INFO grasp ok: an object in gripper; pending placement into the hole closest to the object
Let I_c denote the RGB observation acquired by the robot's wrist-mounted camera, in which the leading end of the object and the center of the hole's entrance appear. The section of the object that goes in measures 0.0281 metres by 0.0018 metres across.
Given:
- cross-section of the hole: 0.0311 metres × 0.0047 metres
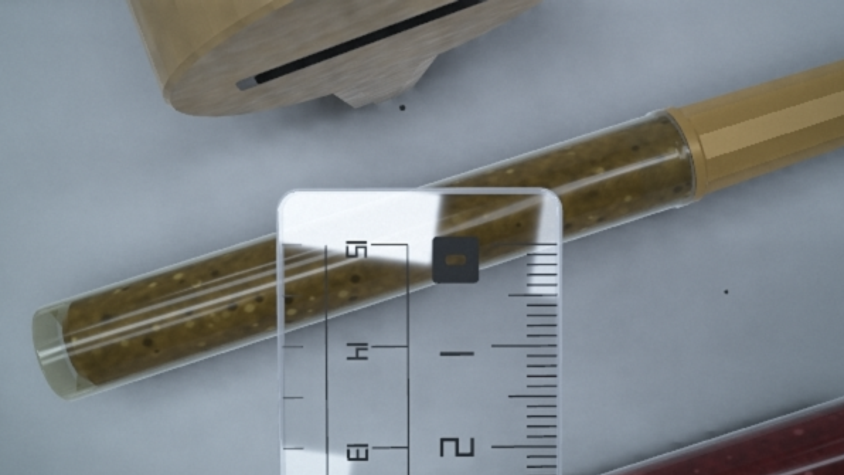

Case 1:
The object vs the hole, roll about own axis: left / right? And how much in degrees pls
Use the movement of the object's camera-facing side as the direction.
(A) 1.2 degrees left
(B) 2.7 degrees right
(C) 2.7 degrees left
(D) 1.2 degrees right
C

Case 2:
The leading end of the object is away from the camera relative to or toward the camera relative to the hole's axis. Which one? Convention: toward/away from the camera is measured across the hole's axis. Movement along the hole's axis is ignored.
Toward

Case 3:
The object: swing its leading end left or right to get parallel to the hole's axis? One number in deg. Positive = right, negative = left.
-20.8

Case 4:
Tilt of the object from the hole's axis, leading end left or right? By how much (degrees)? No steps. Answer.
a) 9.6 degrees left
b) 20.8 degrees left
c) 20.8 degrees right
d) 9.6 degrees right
c

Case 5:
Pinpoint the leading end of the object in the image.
(419, 188)

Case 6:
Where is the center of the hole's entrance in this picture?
(392, 30)

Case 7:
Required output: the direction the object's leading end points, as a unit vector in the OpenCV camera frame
[0.00, -1.00, -0.03]

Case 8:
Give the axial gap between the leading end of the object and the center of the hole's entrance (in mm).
17.2 mm

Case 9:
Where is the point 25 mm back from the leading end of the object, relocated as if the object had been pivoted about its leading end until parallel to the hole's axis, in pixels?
(509, 423)

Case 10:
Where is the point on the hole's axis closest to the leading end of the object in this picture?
(449, 180)

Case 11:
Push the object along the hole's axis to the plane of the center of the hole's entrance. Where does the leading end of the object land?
(357, 23)

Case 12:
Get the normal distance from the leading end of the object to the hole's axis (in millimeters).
8.9 mm
